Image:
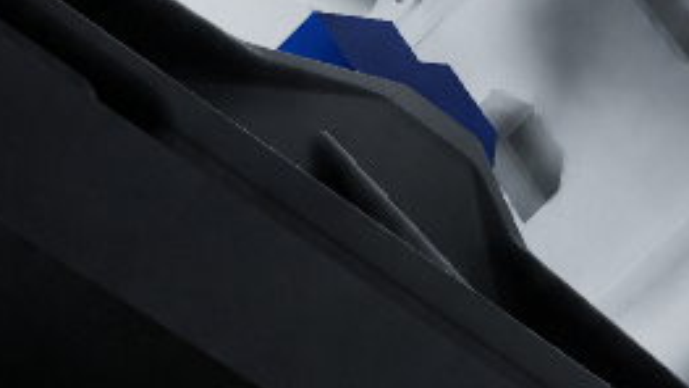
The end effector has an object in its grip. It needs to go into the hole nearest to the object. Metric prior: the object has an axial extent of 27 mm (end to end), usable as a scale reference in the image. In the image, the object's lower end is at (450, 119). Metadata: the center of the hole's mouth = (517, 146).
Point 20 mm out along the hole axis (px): (423, 111)
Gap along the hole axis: 14.6 mm
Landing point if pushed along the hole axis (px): (516, 144)

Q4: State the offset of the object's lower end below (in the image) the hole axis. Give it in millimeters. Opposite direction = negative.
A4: -0.2

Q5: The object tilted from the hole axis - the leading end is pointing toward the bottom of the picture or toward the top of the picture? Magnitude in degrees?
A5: 9.5° up

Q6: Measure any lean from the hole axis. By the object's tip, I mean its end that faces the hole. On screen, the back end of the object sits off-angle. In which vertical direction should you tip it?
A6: Up

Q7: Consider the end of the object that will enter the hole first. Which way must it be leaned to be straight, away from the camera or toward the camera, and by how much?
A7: Toward the camera, 11.6°
